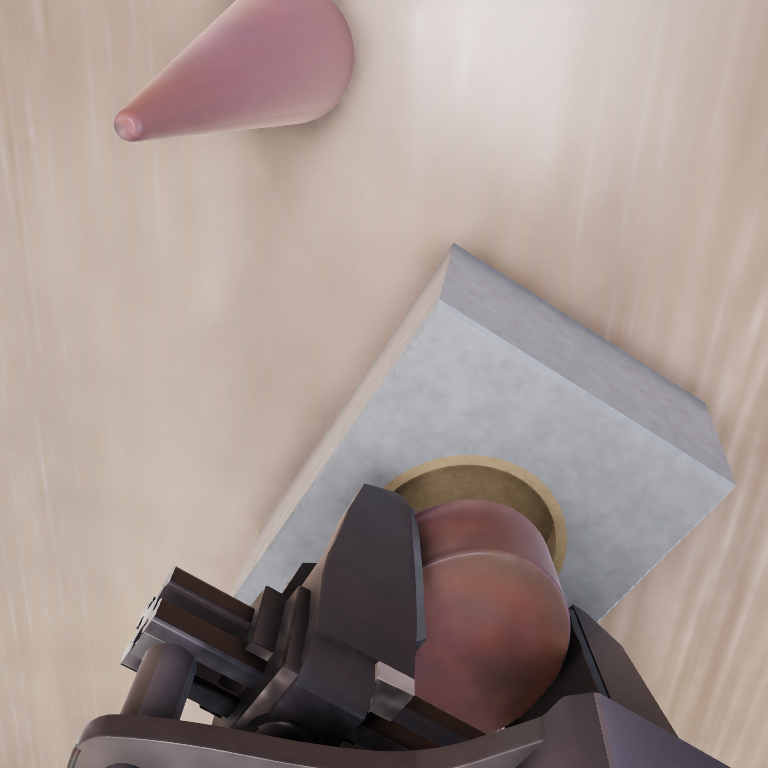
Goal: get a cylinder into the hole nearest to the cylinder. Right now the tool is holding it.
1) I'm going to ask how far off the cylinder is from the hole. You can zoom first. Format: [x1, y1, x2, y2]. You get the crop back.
[300, 400, 640, 740]
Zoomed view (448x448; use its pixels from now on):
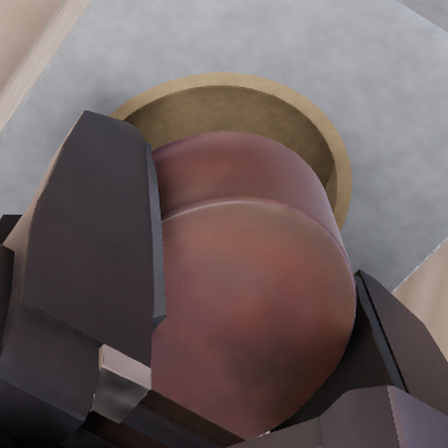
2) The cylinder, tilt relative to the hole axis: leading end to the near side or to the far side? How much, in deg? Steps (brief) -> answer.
Leading end at (199,254)
10 mm back along its center line: (205,298)
If it were straight, that would be at (193,303)
The difference has a component of 6.4 px to the near side
At about 5.83 px/mm, that's 6.4 / 5.83 = 1.1 mm
Its tail end leans asin(1.1 / 10) = 6° that way, so its leading end points to the far side
Final answer: Far side, 6 degrees
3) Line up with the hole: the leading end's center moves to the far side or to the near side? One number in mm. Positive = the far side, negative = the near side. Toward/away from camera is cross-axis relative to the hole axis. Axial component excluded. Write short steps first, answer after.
Leading end at (199,254), hole at (205,200)
Gap along the axis ≈ 11.6 mm
Pushed straight in, it lands at (205,202)
Its miss has a component of 2.1 px to the far side
Scale that way ≈ 5.44 px/mm
Offset = 2.1 / 5.44 = 0.4 mm
Final answer: -0.4
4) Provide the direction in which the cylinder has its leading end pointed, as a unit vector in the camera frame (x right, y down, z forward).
[-0.01, -0.36, 0.93]
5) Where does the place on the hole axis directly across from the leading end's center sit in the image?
(199,251)
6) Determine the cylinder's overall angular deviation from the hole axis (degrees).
11 degrees
